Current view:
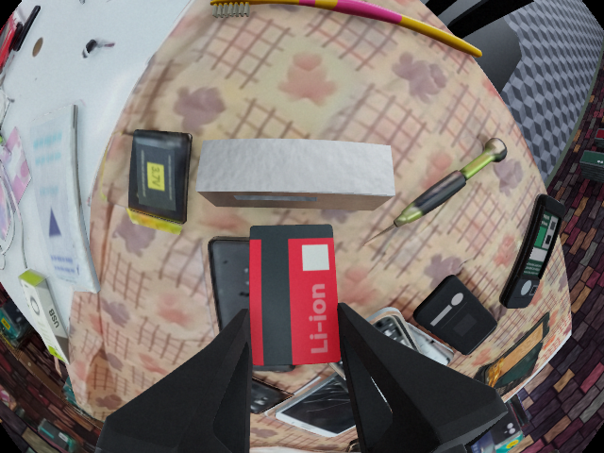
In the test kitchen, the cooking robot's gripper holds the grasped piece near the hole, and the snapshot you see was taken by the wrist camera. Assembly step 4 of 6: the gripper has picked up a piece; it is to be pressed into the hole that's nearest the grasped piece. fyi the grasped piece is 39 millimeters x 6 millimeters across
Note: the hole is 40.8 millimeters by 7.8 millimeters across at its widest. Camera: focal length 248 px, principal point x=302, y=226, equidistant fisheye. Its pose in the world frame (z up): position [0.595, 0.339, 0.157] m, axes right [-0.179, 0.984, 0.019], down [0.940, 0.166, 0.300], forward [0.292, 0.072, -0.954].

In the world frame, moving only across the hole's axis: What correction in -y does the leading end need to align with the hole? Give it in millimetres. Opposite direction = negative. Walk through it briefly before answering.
Move right ≈ -8.1 mm, along [-0.13, 0.99, -0.04]
Move away from the camera ≈ 0.1 mm, along [0.45, 0.02, -0.89]
y: -8.1 × 0.99 + 0.1 × 0.02 = -8.0 mm
Final answer: 8.0
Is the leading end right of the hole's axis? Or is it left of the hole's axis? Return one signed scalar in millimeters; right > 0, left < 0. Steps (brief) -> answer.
Leading end at x=291, y=226, hole at x=275, y=198
Gap along the axis ≈ 13.8 mm
Pushed straight in, it lands at x=291, y=198
Its miss has a component of 16.5 px right
Scale that way ≈ 2.05 px/mm
Offset = 16.5 / 2.05 = 8.0 mm
Final answer: 8.0
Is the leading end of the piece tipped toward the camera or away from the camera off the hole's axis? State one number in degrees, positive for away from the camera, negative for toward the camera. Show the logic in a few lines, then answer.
Leading end at x=291, y=226
50 mm back along its center line: x=294, y=333
If it were straight, that would be at x=288, y=330
The difference has a component of 4.8 px toward the camera
At about 0.57 px/mm, that's 4.8 / 0.57 = 8.4 mm
Its rear end leans asin(8.4 / 50) = 10° that way, so its leading end points away from the camera
Final answer: 10
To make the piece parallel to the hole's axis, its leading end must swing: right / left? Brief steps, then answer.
Leading end at x=291, y=226
50 mm back along its center line: x=294, y=333
If it were straight, that would be at x=288, y=330
The difference has a component of 5.1 px right
At about 2.18 px/mm, that's 5.1 / 2.18 = 2.3 mm
Its rear end leans asin(2.3 / 50) = 3° that way, so its leading end points left
Final answer: right
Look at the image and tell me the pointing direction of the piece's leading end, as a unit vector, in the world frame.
[-0.79, -0.17, -0.59]
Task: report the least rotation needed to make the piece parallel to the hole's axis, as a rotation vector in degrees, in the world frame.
[0, 10, -3]
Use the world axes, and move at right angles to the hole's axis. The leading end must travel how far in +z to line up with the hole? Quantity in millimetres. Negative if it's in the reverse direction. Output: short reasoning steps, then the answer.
Move right ≈ -8.1 mm, along [-0.13, 0.99, -0.04]
Move away from the camera ≈ 0.1 mm, along [0.45, 0.02, -0.89]
z: -8.1 × -0.04 + 0.1 × -0.89 = 0.2 mm
Final answer: 0.2
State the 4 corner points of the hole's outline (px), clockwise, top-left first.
x=233, y=195, x=317, y=197, x=316, y=201, x=236, y=199
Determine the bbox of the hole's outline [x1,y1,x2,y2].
[233, 195, 317, 201]
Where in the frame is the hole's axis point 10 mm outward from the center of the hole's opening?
x=274, y=218
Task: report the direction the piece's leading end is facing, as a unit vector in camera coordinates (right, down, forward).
[-0.04, -0.95, 0.32]
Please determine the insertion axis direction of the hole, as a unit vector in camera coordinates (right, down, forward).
[0.02, -0.99, 0.16]
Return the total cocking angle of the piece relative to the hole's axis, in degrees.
10 deg
